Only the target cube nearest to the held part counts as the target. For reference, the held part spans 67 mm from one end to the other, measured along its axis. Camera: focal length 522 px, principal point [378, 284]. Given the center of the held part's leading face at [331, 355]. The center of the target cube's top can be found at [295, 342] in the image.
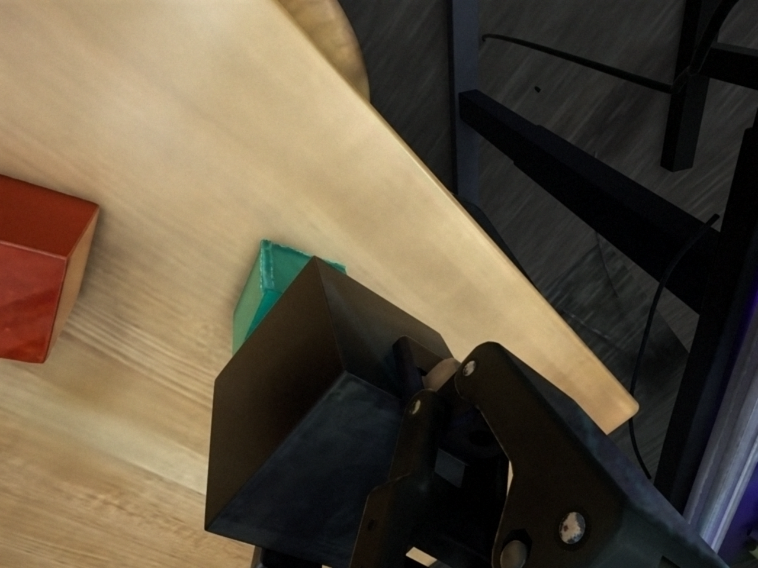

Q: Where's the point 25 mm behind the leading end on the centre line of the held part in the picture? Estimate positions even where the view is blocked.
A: [340, 396]
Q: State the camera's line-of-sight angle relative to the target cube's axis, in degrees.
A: 37
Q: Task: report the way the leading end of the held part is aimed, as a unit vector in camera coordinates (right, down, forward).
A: [-0.22, -0.48, 0.85]
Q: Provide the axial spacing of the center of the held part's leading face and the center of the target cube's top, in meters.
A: 0.0207
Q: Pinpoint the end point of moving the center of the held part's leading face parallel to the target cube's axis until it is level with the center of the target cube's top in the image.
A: [324, 326]
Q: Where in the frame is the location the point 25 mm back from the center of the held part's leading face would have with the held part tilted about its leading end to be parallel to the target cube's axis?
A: [341, 397]
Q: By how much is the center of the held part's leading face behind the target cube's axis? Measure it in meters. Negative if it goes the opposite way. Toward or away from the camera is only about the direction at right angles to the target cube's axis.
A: -0.0055
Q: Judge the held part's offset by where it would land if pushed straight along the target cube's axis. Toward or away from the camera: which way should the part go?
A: Away from the camera
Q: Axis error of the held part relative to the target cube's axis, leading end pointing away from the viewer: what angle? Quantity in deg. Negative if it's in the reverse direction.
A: 1
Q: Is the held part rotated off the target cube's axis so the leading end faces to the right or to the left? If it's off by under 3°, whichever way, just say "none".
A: none
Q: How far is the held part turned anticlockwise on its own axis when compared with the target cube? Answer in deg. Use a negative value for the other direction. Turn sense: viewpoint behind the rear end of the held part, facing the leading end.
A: -14
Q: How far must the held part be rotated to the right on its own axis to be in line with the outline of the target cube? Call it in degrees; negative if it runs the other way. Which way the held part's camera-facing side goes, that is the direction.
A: -14
